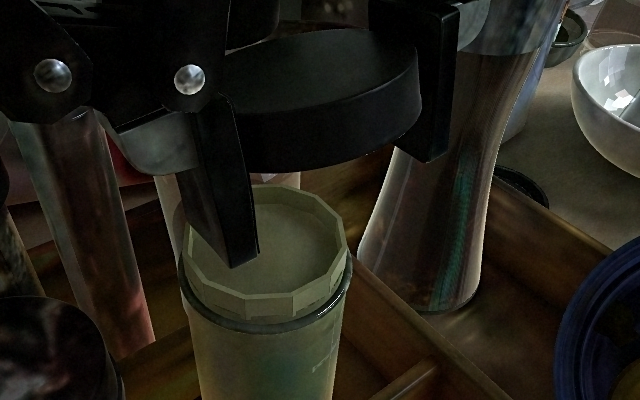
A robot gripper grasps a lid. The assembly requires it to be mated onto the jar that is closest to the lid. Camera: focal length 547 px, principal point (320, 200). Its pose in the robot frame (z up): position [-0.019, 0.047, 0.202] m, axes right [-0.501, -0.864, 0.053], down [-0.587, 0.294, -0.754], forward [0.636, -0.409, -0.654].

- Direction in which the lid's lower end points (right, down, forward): [0.16, 0.84, 0.52]
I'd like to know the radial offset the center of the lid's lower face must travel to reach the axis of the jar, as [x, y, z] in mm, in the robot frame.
[5.3, 8.4, 0.0]
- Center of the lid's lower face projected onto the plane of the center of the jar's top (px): (302, 237)
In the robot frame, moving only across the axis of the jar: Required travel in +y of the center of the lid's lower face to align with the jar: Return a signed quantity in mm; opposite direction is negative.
8.4
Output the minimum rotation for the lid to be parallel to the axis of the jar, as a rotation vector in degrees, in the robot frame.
[6, -14, 0]
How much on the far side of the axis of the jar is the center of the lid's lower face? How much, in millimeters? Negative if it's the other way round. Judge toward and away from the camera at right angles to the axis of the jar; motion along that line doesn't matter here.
-0.7
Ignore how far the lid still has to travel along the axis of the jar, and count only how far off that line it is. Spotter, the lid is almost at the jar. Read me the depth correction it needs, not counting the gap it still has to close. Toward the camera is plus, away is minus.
-0.7 mm
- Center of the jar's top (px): (265, 235)
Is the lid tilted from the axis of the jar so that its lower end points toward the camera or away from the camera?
Toward
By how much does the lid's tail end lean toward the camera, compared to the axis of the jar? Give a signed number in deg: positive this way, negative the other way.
-9
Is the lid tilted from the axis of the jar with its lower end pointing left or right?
Right
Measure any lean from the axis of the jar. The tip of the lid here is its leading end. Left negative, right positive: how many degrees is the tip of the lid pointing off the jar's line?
12°
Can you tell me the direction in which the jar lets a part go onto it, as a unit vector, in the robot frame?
[0.00, 0.00, -1.00]
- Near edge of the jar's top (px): (262, 300)
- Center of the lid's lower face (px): (308, 116)
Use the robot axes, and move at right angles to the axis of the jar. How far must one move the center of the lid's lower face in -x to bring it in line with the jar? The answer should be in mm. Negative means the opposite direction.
-5.3
